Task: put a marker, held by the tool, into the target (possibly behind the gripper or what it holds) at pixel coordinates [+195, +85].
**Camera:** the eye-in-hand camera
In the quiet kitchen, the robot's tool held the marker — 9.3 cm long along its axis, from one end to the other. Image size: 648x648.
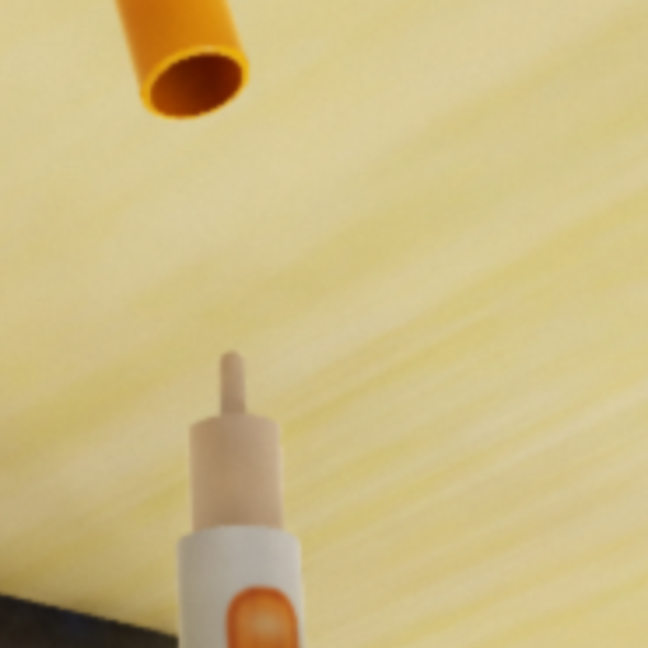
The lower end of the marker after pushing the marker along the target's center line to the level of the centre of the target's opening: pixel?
(160, 97)
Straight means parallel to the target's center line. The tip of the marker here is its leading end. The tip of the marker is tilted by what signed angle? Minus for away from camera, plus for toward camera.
+7°
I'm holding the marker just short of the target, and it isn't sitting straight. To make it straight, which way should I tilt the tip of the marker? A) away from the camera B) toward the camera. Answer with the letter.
A
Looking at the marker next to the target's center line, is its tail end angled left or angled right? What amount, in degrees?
left, 12°
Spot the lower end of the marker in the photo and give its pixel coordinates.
(231, 351)
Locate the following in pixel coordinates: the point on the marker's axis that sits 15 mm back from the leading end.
(236, 514)
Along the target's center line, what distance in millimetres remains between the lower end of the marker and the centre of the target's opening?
29.0 mm
